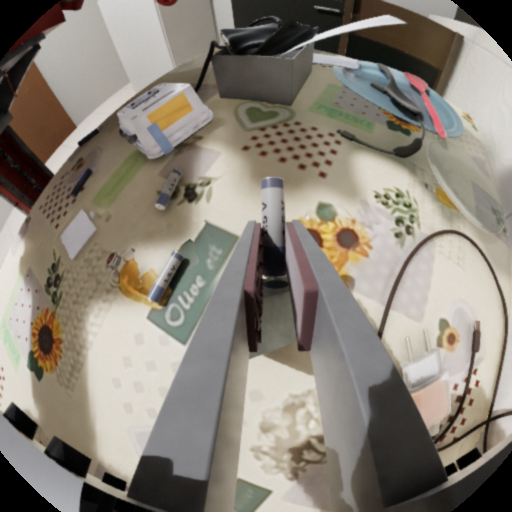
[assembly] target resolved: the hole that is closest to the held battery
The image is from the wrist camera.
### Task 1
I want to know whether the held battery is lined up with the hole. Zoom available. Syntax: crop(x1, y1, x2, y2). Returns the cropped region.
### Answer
crop(210, 200, 320, 310)
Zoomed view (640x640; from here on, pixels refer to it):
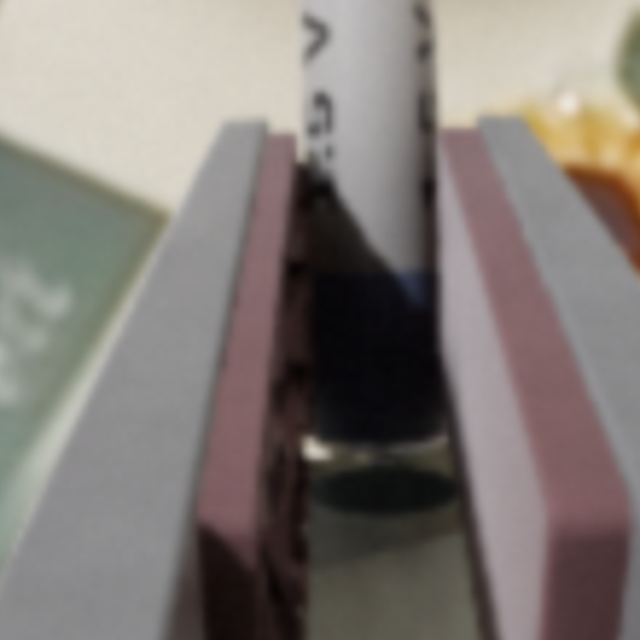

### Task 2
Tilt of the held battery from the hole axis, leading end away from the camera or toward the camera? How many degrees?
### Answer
toward, 8°

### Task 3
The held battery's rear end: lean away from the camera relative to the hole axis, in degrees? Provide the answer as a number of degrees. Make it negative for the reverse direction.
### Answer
8

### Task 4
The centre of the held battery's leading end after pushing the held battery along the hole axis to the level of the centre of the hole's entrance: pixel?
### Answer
(381, 475)

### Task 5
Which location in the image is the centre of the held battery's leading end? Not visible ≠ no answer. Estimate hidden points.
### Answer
(381, 459)

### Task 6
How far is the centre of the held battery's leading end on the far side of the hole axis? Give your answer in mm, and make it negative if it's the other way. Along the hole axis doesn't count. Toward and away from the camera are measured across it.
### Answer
3.4

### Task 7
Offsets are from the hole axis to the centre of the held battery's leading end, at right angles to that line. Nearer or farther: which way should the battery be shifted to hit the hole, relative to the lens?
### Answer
Nearer

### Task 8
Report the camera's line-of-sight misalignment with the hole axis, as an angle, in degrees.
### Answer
72°

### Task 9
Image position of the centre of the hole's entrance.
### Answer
(384, 489)

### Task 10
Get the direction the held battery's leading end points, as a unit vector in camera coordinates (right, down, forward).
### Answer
[0.03, 1.00, 0.05]
